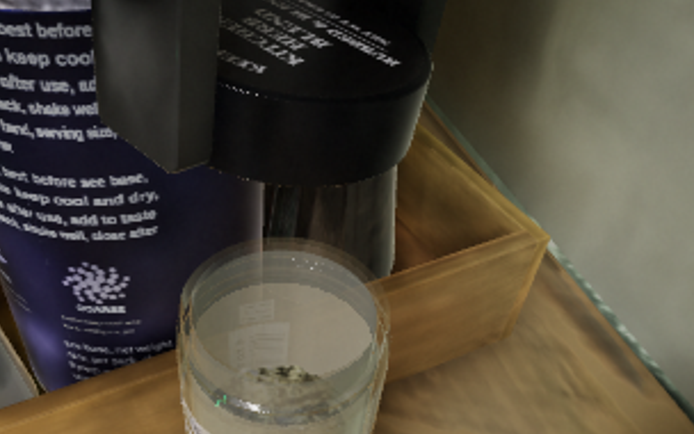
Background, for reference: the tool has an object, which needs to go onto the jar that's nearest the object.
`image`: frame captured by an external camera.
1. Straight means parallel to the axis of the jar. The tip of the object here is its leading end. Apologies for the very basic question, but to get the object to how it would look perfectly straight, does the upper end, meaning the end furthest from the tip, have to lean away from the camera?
No
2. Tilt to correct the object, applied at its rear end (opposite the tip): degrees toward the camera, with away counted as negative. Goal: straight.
2.6°
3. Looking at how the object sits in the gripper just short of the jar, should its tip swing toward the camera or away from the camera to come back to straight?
Its tip should swing 2.6° away from the camera.
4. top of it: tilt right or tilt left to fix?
left
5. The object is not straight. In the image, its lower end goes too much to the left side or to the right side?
left
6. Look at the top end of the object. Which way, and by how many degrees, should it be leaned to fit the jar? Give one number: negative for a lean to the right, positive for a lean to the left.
+7.6°
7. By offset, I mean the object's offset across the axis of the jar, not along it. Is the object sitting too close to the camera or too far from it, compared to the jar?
Too far
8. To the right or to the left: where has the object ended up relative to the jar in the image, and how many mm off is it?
To the left, 3.1 mm
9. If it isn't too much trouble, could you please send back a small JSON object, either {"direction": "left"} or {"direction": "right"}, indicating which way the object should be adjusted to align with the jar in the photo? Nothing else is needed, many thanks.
{"direction": "right"}
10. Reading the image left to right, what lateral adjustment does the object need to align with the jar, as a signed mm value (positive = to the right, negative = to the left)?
+3.1 mm
